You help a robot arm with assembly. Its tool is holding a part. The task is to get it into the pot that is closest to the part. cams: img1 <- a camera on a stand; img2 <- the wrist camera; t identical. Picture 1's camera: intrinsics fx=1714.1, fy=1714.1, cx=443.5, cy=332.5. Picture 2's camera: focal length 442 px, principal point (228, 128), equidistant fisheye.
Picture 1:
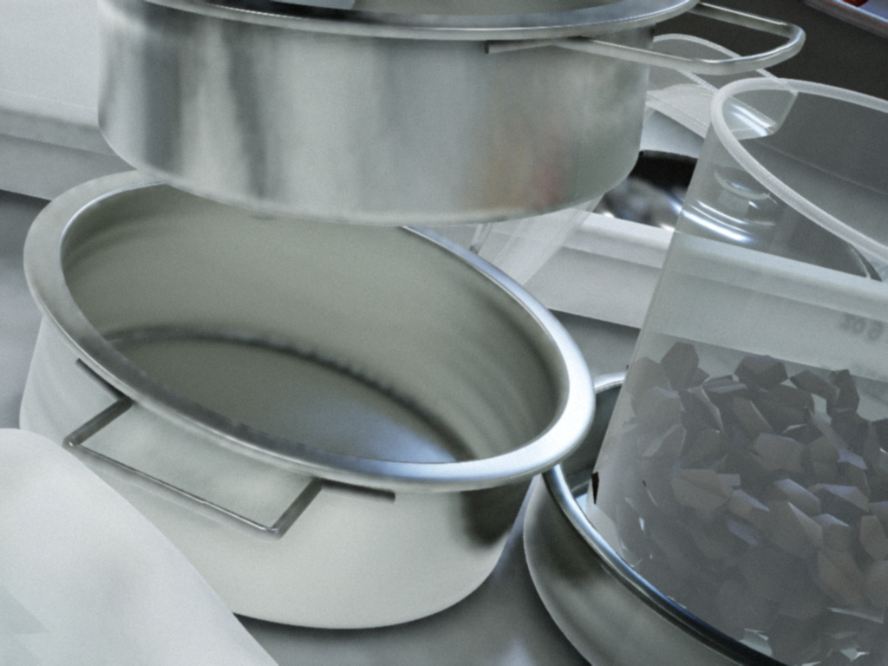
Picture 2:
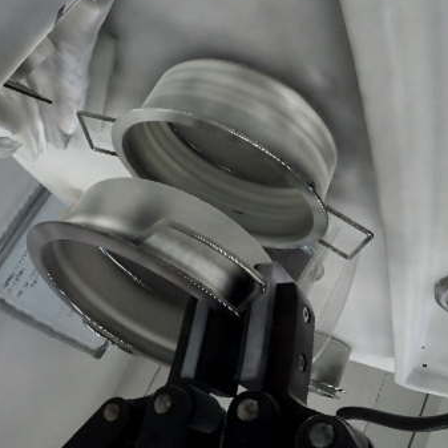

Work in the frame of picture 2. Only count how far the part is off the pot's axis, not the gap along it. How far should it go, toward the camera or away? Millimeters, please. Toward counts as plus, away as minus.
-0.8 mm

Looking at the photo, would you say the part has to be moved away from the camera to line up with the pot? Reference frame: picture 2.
Yes

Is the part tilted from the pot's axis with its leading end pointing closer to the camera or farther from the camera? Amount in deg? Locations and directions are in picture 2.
Farther, 15°

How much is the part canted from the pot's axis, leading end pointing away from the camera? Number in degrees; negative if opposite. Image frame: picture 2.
15
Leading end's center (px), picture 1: (370, 138)
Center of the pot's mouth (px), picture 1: (321, 305)
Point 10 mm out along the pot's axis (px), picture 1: (338, 254)
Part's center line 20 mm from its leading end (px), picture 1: (377, 14)
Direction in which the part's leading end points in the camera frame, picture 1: [-0.07, 0.91, 0.40]
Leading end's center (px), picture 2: (177, 255)
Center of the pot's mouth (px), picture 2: (212, 191)
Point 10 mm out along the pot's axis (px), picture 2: (202, 211)
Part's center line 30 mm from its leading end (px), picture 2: (140, 318)
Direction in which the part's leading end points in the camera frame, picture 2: [0.37, -0.60, 0.71]
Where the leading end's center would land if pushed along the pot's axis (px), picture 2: (211, 189)
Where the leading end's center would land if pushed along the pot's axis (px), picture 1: (315, 305)
